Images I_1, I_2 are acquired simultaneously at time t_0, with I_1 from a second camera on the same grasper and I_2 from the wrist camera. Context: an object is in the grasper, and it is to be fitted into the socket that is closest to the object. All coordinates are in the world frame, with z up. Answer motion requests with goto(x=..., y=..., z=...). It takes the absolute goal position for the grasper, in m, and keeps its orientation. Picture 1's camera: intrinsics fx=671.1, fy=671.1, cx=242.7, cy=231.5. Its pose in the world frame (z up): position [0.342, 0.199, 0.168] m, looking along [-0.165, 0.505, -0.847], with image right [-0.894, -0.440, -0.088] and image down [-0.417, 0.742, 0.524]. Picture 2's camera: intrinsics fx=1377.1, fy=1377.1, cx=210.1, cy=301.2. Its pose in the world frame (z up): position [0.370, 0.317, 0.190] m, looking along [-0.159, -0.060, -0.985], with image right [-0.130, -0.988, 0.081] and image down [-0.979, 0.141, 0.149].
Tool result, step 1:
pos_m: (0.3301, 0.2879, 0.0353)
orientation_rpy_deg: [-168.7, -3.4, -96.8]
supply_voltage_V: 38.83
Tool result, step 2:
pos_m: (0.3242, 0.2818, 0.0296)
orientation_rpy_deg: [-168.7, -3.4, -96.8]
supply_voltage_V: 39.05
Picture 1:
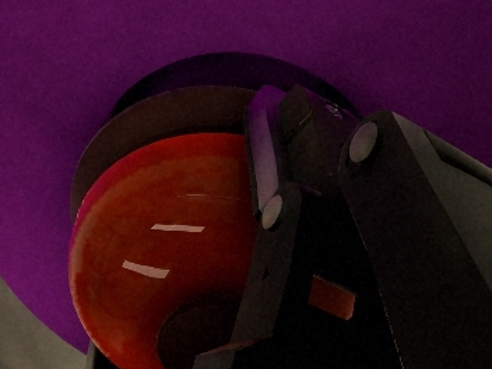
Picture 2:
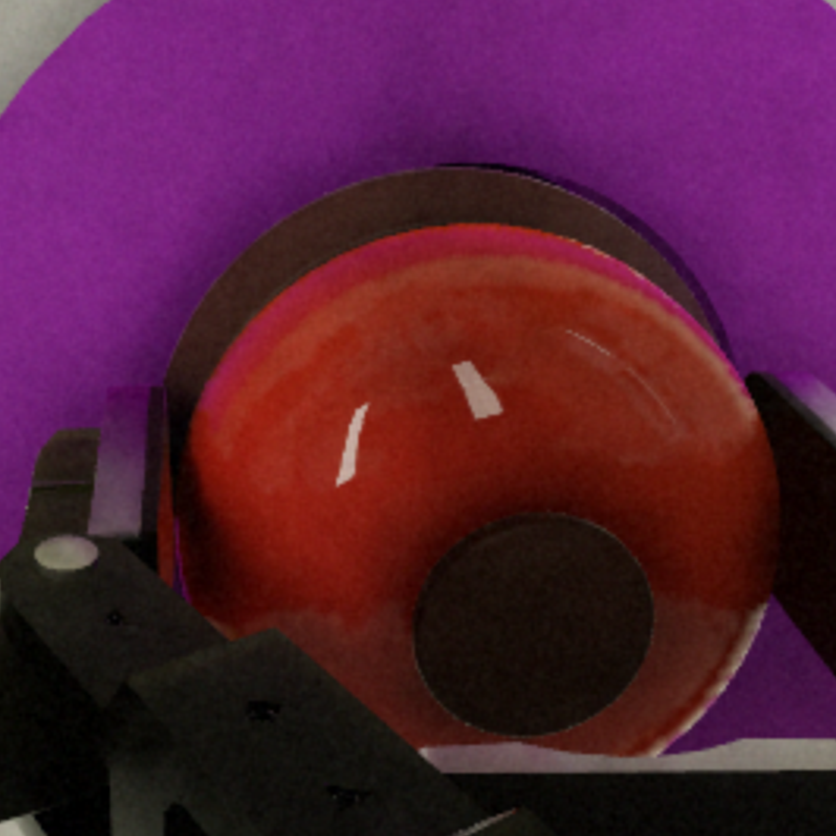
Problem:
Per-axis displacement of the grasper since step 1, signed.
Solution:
(-0.0059, -0.0061, -0.0057)
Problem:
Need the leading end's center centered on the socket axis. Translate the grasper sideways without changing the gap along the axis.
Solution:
goto(x=0.3225, y=0.2772, z=0.0296)
